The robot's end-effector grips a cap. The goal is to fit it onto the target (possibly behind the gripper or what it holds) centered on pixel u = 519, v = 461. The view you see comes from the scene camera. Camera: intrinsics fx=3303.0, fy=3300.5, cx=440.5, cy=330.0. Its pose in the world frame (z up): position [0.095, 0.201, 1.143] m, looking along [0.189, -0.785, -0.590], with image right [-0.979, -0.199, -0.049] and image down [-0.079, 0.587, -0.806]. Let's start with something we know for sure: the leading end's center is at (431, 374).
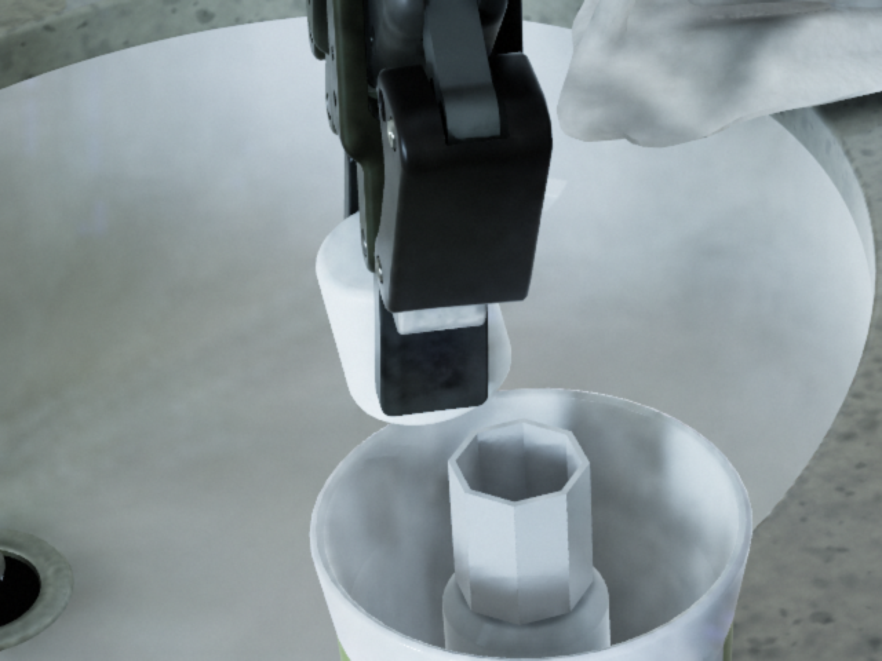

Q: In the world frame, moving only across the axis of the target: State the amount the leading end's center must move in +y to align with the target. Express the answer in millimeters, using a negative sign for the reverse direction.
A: 7.9
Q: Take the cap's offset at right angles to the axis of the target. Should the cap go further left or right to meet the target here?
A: right
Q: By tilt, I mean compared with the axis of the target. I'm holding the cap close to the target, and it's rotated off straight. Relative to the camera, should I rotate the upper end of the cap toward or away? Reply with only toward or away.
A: away
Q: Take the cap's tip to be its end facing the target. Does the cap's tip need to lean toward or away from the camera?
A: It needs to lean toward the camera.
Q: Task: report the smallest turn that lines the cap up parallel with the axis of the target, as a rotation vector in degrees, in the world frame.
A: [4, -8, 0]
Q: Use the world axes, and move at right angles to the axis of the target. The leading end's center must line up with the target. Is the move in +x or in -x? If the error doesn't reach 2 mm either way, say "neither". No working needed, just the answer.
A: -x
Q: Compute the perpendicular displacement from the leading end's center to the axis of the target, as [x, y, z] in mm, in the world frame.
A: [-19.2, 7.9, 0.0]
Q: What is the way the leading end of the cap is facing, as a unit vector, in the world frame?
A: [-0.15, -0.08, -0.99]
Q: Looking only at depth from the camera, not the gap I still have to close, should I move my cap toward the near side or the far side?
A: Toward the near side.
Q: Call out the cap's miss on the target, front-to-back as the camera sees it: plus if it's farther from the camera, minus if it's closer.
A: +12.0 mm
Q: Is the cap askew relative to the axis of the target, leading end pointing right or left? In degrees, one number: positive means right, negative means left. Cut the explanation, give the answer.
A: 9.2
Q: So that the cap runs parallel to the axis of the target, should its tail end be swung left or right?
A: Right
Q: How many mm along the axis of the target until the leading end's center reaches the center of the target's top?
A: 14.6 mm
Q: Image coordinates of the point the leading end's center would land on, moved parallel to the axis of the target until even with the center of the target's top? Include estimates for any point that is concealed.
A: (435, 430)
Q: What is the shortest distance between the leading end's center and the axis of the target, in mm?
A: 20.7 mm
